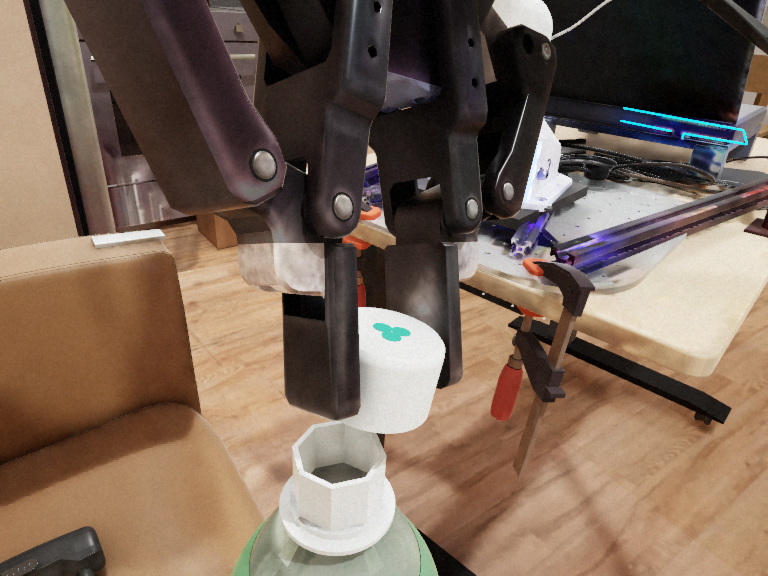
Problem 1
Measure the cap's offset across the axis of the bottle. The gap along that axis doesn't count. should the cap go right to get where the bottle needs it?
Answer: no

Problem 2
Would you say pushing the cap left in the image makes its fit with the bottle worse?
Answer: No

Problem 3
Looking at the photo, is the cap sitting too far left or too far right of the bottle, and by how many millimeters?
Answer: Too far right, 7.9 mm

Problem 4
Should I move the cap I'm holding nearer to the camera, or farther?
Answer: I should move it nearer.

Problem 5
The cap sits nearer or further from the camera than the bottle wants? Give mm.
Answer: Further, 4.4 mm.

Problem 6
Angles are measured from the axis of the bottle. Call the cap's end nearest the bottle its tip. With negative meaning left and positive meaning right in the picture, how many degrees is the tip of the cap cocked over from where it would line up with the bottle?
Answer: -10°

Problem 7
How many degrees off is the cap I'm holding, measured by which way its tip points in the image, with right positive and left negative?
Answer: -10°

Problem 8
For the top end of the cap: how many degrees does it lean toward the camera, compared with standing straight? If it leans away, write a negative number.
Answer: -8°

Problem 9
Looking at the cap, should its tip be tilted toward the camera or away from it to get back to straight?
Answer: away
